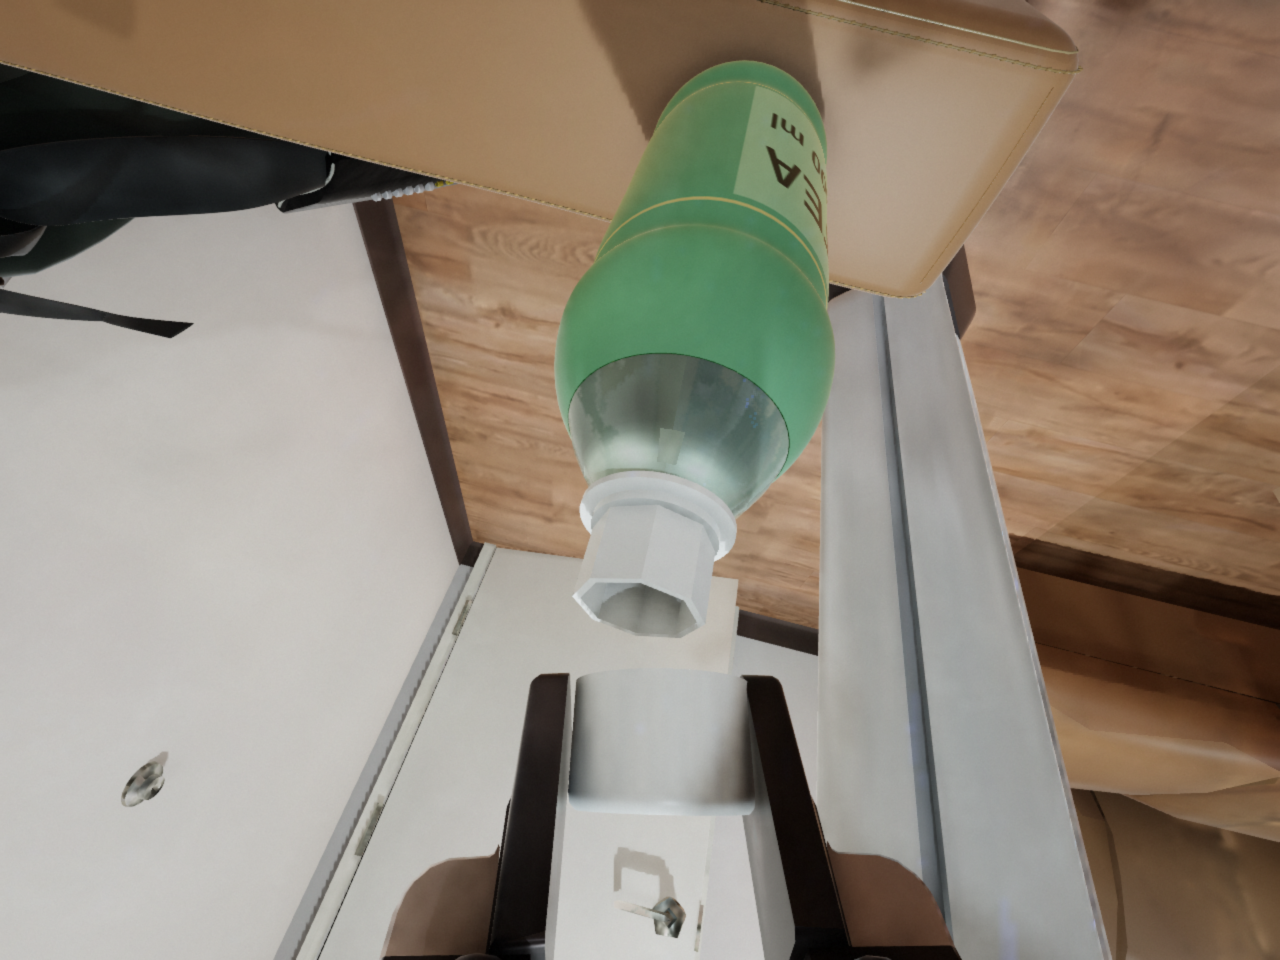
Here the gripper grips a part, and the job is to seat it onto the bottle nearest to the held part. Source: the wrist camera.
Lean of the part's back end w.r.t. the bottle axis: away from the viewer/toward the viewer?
away
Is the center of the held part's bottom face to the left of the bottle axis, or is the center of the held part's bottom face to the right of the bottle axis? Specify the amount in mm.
6.8 mm right
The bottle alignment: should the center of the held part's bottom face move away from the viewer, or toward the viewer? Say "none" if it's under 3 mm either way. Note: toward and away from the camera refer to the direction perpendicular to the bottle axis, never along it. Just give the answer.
toward
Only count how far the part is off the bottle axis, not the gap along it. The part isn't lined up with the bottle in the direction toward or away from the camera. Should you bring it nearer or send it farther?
Nearer
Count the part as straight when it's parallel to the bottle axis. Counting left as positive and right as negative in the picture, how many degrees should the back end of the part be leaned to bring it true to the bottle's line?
11°
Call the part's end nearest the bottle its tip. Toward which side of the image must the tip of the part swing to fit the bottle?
Right
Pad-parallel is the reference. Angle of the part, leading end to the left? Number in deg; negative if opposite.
-1
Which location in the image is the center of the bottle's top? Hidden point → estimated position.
x=638, y=610
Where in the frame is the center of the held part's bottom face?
x=662, y=684
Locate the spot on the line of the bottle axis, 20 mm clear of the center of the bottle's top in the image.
x=611, y=724
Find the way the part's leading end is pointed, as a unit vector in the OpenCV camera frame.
[0.02, -0.87, 0.49]
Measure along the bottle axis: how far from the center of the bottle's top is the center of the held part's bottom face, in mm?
10.8 mm
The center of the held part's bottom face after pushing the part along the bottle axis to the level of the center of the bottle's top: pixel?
x=672, y=627
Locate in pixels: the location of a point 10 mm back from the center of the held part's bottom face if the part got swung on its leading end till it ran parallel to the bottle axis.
x=650, y=745
